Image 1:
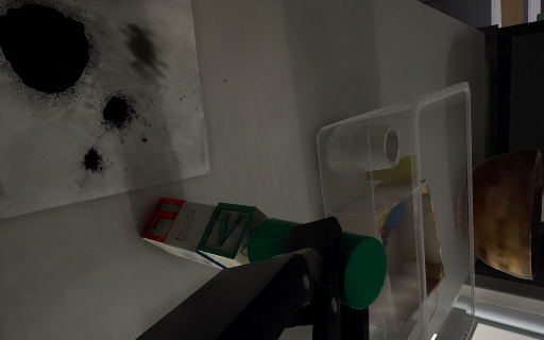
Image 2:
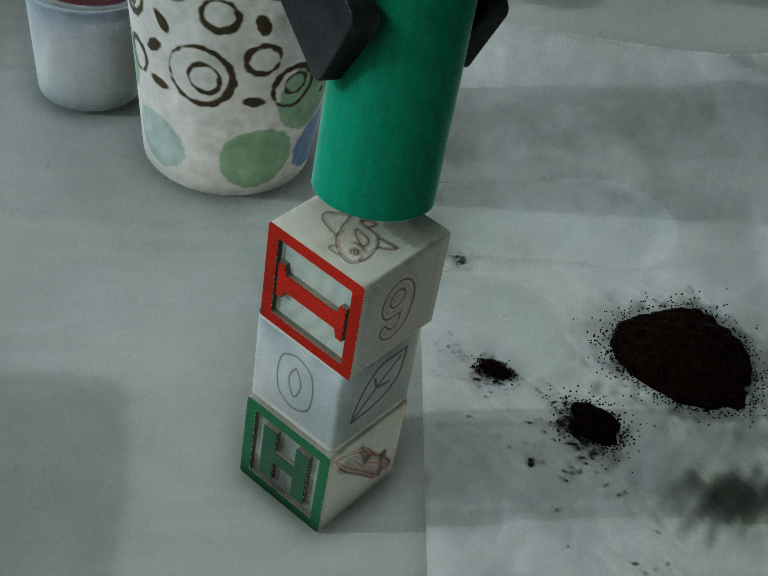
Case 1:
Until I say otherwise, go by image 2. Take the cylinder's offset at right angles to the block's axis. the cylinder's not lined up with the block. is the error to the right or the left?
to the right

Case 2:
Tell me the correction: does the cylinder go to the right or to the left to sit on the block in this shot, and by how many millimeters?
To the left, 1.5 millimeters

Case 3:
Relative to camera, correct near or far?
Near

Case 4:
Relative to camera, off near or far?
Far

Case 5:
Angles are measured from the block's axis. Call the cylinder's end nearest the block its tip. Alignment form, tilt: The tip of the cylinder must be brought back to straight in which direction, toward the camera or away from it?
The tip must be brought back 10° away from the camera.

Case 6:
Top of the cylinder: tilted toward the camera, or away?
Away

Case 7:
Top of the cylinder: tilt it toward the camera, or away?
Toward
